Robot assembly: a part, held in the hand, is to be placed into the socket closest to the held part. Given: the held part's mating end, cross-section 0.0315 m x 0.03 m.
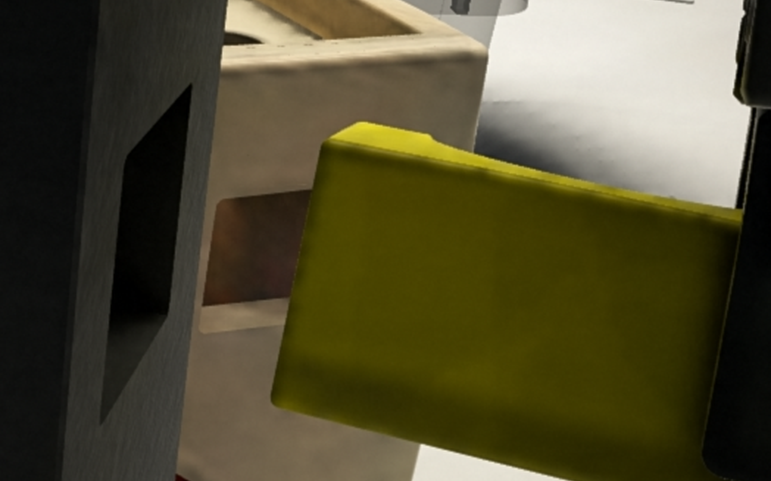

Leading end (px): (313, 255)
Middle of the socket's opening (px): (147, 247)
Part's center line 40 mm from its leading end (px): (664, 330)
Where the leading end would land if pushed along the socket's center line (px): (158, 227)
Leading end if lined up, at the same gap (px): (305, 277)
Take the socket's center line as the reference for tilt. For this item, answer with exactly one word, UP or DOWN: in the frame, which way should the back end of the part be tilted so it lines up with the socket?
UP
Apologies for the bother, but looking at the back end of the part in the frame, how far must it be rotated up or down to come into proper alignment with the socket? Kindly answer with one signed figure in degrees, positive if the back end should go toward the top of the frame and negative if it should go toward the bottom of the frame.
+1.9°
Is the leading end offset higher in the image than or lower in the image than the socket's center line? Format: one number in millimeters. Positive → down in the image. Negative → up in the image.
-3
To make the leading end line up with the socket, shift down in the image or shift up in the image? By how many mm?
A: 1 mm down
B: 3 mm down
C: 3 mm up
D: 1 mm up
B
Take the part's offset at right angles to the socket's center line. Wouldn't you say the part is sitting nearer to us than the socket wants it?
No
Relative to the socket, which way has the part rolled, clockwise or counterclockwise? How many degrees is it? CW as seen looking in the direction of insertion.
Clockwise, 13.1°
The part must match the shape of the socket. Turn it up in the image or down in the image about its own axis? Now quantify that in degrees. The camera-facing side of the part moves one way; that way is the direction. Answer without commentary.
Down, 13.1°
